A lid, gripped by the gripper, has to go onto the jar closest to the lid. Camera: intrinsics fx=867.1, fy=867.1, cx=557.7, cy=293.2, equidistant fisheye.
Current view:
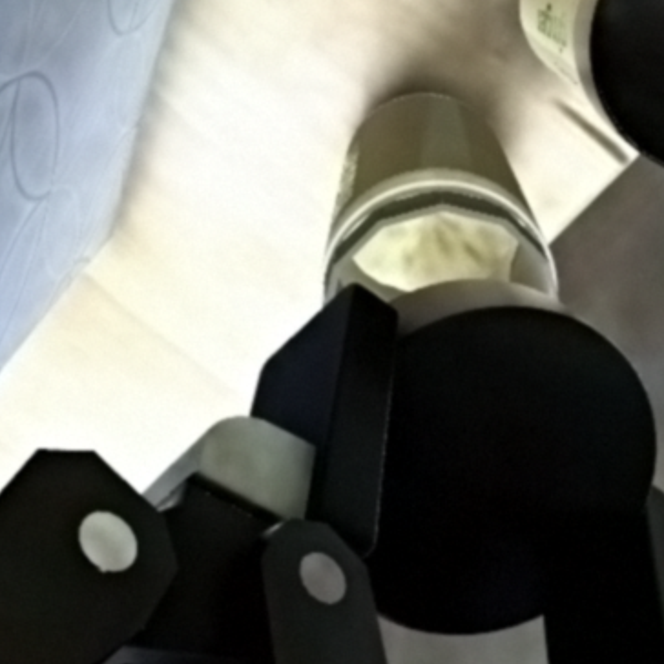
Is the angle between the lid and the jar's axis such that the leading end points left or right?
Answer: left

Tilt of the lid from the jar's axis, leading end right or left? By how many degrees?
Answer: left, 14°

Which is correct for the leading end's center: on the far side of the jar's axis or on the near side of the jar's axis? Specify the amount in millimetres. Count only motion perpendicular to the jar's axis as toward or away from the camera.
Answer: far side, 3 mm

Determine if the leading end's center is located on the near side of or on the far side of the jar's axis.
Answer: far side

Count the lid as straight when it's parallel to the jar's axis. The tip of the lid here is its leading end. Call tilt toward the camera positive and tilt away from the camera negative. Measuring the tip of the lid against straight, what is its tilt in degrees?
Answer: -5°

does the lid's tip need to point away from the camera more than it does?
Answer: no
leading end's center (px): (465, 445)
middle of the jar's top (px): (442, 320)
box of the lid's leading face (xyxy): [293, 278, 619, 589]
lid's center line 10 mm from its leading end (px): (488, 475)
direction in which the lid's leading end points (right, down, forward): [-0.41, -0.26, 0.88]
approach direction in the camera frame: [-0.18, -0.39, 0.91]
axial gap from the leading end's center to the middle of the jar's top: 38 mm
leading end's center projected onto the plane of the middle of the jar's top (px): (447, 334)
